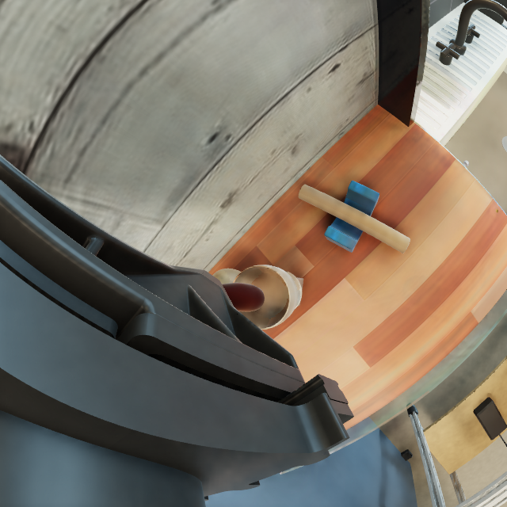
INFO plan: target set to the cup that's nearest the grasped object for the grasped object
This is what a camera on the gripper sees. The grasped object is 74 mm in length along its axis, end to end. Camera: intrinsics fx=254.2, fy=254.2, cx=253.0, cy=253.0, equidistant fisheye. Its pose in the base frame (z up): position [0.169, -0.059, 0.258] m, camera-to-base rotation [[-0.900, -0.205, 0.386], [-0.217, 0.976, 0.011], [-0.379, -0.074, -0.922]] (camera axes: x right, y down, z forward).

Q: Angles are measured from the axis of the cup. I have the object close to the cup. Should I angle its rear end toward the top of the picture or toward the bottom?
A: Bottom

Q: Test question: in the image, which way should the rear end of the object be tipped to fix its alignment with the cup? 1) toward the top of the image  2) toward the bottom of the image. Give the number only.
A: 2

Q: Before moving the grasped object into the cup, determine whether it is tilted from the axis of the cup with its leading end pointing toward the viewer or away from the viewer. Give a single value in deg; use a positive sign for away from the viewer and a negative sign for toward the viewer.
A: -5.3

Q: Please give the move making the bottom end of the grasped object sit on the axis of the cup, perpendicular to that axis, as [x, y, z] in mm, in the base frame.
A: [-2.0, -0.9, 0.0]

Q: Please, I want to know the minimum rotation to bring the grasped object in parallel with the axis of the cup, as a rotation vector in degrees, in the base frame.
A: [-6, -9, 0]

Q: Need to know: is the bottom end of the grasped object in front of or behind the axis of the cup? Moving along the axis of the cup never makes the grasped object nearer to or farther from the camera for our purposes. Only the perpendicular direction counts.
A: behind

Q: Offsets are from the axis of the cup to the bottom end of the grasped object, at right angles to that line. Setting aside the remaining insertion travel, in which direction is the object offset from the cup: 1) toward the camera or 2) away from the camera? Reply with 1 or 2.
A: 2
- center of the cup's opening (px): (258, 297)
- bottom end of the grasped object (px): (254, 298)
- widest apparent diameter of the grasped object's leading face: 24 px
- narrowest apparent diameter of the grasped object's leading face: 21 px
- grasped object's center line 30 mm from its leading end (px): (230, 296)
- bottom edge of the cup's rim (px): (265, 327)
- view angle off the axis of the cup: 21.8°
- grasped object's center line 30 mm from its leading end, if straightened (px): (235, 302)
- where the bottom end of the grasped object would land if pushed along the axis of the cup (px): (255, 298)
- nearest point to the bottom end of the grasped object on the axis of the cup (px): (257, 298)
